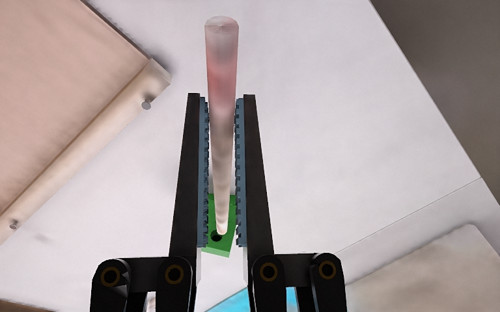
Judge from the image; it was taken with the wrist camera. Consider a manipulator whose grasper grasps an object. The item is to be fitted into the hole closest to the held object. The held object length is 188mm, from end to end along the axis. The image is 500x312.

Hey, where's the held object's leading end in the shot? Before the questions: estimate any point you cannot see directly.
(222, 229)
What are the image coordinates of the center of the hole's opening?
(216, 235)
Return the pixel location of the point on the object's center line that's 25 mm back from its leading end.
(221, 218)
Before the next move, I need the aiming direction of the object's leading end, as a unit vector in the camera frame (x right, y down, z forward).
[-0.07, 0.55, 0.83]
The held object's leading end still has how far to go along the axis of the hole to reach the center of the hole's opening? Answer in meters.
Can't tell exactly when looking along the axis: about 0.016 to 0.047 m. A look from the side would settle it.
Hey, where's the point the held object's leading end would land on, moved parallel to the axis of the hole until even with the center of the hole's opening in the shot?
(221, 238)
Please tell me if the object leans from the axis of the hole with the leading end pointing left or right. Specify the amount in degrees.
right, 1°
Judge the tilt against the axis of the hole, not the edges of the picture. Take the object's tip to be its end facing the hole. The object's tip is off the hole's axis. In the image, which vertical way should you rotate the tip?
Up
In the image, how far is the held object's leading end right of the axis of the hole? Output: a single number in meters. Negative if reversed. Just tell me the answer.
0.005
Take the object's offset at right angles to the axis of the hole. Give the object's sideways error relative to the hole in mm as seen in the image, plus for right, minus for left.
+5 mm
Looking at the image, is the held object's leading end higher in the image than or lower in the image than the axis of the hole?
lower
